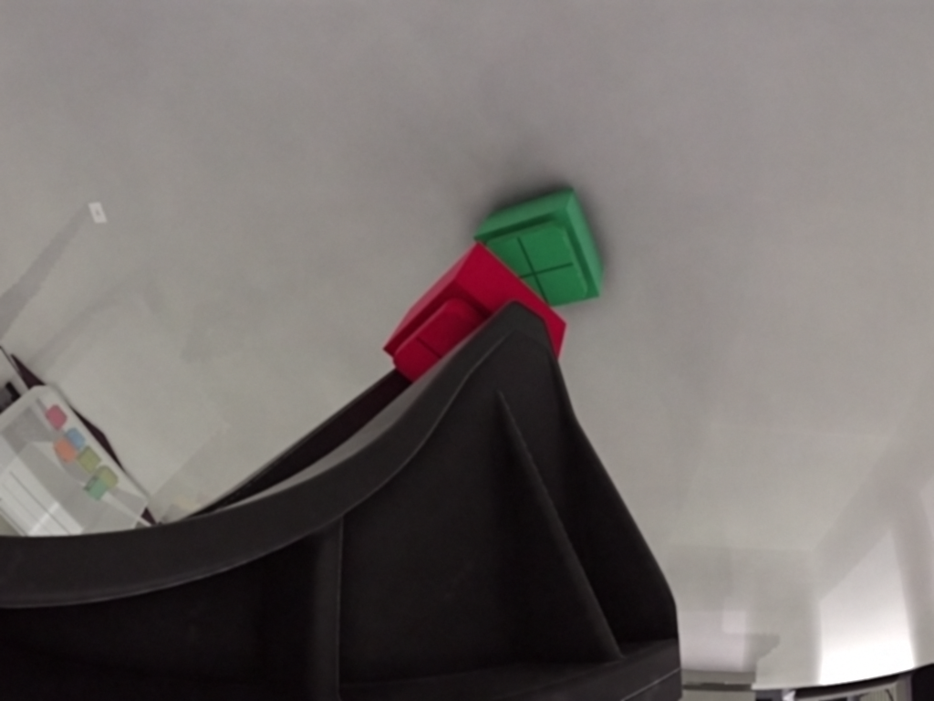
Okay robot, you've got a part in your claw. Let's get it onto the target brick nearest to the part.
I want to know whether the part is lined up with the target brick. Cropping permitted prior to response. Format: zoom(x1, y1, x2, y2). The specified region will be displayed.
zoom(340, 120, 640, 420)
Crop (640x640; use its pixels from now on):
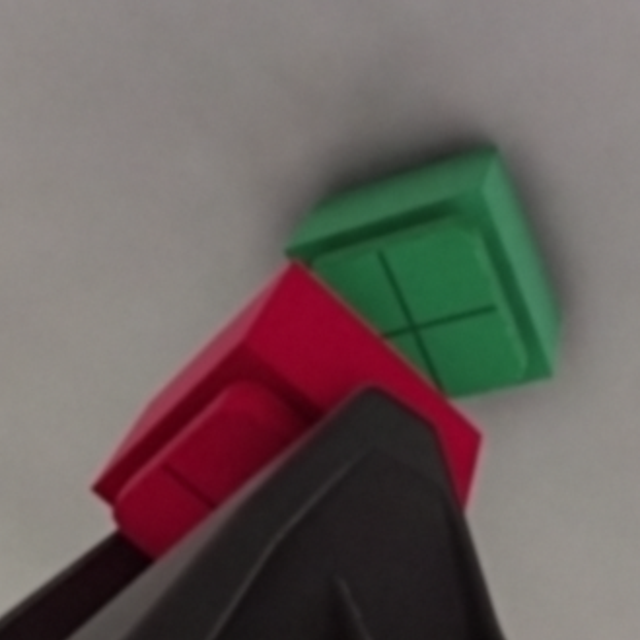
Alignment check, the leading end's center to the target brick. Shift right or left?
Right
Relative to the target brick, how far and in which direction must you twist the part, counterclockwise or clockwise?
Twist it 24° clockwise.
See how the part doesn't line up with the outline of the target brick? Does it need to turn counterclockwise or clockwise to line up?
clockwise
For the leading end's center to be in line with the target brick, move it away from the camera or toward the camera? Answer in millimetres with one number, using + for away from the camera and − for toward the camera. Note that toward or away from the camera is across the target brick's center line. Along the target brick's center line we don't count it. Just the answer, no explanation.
-3.7
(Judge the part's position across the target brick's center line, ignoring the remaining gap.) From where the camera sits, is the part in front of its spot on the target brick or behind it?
behind
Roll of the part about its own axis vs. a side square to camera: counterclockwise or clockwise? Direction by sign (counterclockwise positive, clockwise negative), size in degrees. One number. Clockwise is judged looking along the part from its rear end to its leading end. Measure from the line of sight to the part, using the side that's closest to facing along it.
-20
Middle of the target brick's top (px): (413,328)
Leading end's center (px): (309,417)
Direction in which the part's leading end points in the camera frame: [0.29, -0.61, 0.74]
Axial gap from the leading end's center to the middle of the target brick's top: 24.3 mm
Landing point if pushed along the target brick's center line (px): (353,325)
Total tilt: 1°
